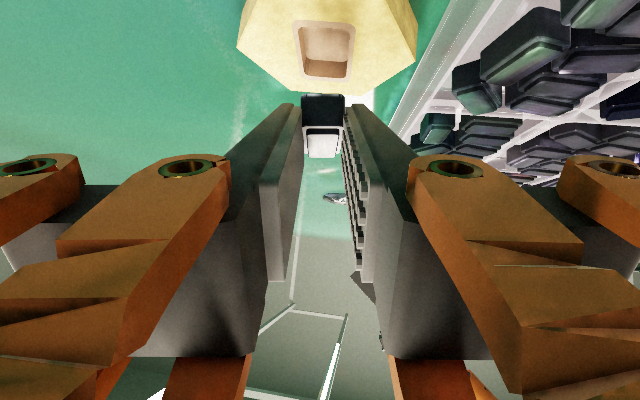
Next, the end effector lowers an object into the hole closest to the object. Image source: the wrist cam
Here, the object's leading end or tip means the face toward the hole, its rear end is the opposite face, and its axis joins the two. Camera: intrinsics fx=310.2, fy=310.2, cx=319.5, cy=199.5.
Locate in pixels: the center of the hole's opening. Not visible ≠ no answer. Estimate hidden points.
(324, 55)
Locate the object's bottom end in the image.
(322, 112)
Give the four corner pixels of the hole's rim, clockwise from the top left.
(296, 25), (350, 29), (345, 79), (304, 75)
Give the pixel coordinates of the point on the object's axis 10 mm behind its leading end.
(322, 138)
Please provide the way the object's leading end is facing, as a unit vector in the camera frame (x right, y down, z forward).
[0.00, -0.98, 0.18]
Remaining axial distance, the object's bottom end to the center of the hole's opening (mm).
26 mm
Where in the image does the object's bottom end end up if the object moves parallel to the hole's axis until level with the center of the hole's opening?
(329, 46)
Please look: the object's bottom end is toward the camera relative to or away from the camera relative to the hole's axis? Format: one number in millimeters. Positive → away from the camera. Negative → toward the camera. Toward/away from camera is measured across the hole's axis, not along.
-6
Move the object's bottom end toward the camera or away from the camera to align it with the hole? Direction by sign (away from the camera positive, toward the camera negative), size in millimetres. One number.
+6
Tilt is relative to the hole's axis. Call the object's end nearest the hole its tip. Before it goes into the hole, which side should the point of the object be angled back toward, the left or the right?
It should be angled back toward the right.
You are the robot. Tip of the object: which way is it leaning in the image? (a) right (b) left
b
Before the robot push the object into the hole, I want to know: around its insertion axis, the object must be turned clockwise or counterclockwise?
Counterclockwise
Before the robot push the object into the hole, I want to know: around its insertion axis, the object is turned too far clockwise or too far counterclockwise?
Too far clockwise
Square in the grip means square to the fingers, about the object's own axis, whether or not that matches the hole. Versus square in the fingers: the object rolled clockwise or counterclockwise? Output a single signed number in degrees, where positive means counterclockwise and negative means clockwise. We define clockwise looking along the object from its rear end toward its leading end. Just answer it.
-1
